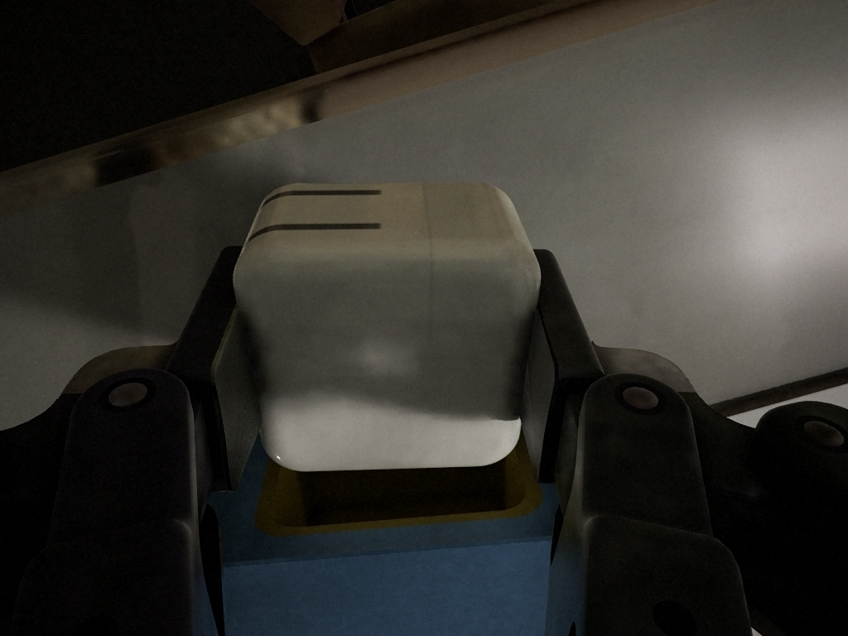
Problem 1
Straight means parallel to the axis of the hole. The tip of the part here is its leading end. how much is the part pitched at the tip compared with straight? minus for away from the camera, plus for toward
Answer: -4.5°
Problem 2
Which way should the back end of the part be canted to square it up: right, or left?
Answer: It should be canted left.
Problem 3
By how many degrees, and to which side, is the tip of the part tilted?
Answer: 3.7° to the left
